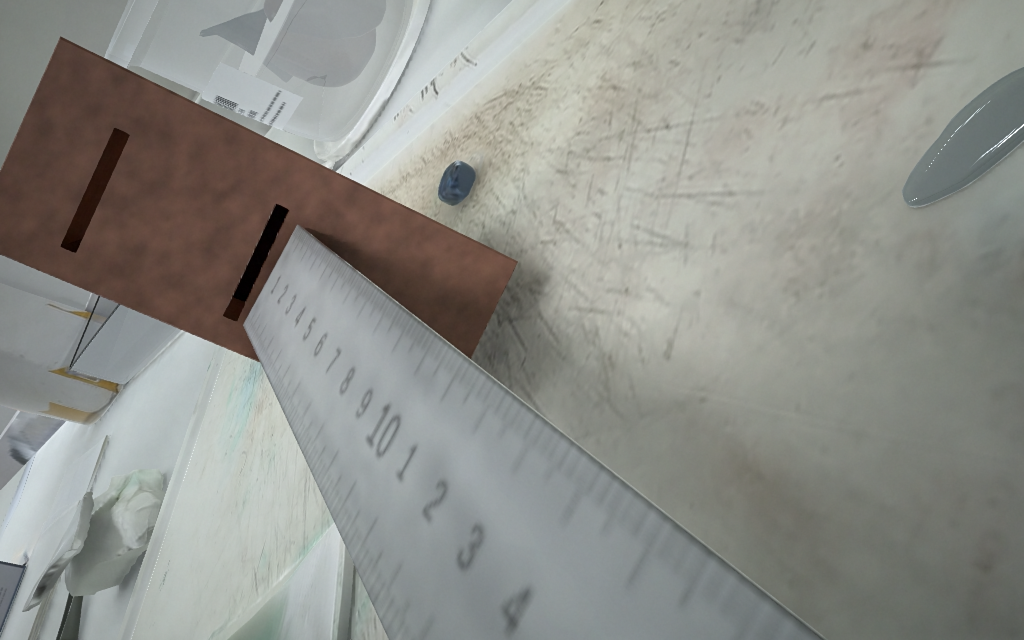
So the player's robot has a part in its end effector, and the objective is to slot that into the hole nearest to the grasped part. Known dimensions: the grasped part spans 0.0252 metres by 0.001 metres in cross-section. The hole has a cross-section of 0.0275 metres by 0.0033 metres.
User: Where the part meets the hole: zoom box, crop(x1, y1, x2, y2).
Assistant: crop(140, 150, 410, 420)
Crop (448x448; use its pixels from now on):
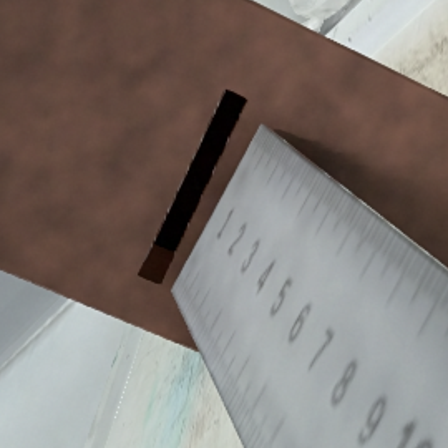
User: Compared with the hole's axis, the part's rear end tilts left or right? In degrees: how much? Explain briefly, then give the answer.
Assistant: Leading end at (219, 208)
50 mm back along its center line: (286, 297)
If it were straight, that would be at (202, 269)
The difference has a component of 82.5 px right
At about 10.28 px/mm, that's 82.5 / 10.28 = 8.0 mm
Its rear end leans asin(8.0 / 50) = 9° that way, so its leading end points left
Answer: Right, 9 degrees
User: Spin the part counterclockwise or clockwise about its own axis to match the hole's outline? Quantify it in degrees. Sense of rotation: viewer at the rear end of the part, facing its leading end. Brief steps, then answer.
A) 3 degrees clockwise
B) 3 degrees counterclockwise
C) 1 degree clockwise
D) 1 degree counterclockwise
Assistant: Across its leading end, its midline runs from (174, 291) to (263, 125)
Matched to the hole, that would run from (179, 293) to (259, 123)
So it's rolled about 3° clockwise
Answer: B
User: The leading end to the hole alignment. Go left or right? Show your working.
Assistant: Leading end at (219, 208), hole at (192, 187)
Gap along the axis ≈ 1.7 mm
Pushed straight in, it lands at (219, 207)
Its miss has a component of 26.0 px right
Scale that way ≈ 7.81 px/mm
Offset = 26.0 / 7.81 = 3.3 mm
Answer: Left
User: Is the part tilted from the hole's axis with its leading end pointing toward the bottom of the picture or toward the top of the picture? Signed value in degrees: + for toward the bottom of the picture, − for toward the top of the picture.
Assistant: -4
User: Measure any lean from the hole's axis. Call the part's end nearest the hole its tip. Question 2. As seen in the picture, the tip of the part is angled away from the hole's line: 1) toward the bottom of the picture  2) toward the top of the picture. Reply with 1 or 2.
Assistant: 2
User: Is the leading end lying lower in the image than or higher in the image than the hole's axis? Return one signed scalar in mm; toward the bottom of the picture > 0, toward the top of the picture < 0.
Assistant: 2.7
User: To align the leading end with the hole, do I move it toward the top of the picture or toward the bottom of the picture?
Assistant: Up
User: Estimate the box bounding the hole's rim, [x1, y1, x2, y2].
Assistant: [136, 88, 248, 285]
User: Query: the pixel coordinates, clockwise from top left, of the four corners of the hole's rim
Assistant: (224, 88), (248, 99), (160, 285), (136, 275)
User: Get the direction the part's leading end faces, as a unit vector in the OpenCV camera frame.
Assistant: [-0.38, -0.23, 0.90]
